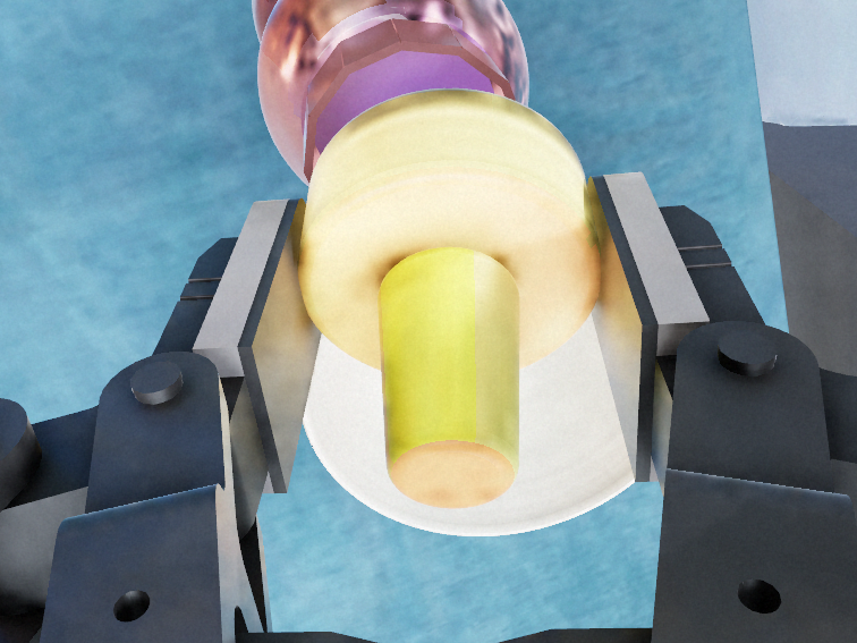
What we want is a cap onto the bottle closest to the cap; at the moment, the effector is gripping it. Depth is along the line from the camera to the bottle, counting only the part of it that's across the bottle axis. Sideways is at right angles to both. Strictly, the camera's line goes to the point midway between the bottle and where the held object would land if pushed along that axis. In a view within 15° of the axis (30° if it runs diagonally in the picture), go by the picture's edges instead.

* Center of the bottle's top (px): (415, 153)
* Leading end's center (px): (445, 200)
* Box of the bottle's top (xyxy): [304, 42, 525, 253]
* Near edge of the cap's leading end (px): (399, 90)
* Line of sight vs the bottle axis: 22°
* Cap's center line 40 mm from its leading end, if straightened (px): (501, 347)
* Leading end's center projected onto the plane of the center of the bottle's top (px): (437, 179)

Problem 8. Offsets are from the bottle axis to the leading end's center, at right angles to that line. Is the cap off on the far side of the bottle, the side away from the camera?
Yes

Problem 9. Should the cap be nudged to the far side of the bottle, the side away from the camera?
No

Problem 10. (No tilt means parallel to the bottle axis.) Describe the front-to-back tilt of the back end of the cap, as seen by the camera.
Leaning away from the camera
